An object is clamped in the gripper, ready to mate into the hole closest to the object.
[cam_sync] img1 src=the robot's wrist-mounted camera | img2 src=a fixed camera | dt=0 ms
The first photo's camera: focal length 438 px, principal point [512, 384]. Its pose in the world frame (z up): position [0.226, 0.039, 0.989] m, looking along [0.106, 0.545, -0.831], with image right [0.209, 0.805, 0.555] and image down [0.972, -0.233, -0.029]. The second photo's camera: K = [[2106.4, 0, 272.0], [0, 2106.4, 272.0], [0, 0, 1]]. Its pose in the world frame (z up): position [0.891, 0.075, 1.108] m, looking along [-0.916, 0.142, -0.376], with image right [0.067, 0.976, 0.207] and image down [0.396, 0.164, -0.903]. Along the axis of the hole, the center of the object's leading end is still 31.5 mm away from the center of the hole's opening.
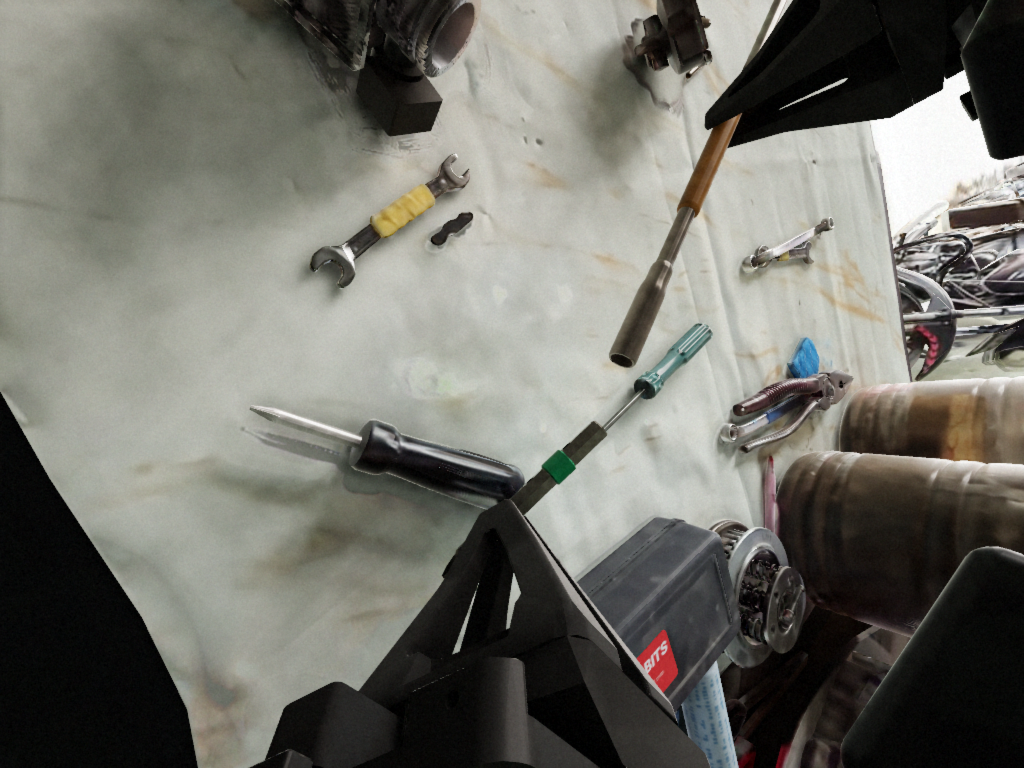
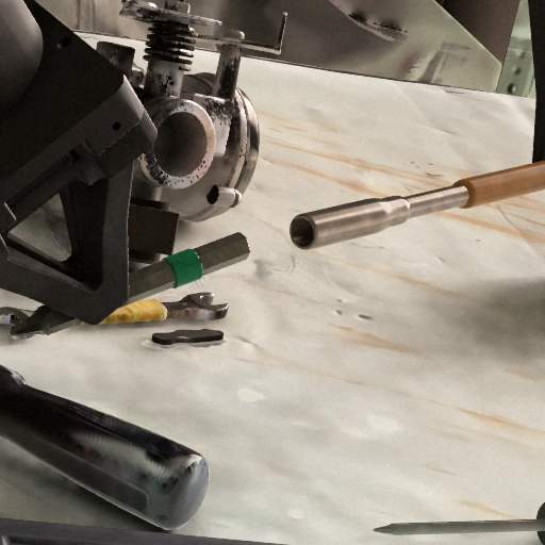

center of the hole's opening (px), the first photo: [621, 360]
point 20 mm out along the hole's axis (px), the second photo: [262, 242]
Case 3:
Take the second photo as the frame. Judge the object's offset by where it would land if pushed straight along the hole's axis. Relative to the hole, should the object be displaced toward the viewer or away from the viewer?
Away from the viewer
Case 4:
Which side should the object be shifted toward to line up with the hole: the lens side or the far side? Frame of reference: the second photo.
the far side
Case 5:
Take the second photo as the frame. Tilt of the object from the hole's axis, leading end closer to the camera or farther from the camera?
closer
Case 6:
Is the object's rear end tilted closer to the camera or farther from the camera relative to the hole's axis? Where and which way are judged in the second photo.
farther
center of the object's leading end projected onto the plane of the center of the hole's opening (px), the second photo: [308, 229]
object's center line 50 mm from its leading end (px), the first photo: [509, 513]
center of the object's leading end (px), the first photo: [600, 427]
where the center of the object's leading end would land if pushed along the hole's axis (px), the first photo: [628, 363]
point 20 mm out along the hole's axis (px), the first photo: [603, 400]
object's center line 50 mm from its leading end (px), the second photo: [108, 296]
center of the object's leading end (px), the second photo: [244, 244]
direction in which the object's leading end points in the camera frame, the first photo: [0.74, -0.66, 0.15]
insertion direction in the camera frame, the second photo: [0.66, -0.17, 0.73]
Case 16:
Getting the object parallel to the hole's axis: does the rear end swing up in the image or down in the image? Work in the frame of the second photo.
up
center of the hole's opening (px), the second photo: [302, 232]
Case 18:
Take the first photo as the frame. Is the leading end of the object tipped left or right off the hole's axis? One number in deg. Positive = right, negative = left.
22
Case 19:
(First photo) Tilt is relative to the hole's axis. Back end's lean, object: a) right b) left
b
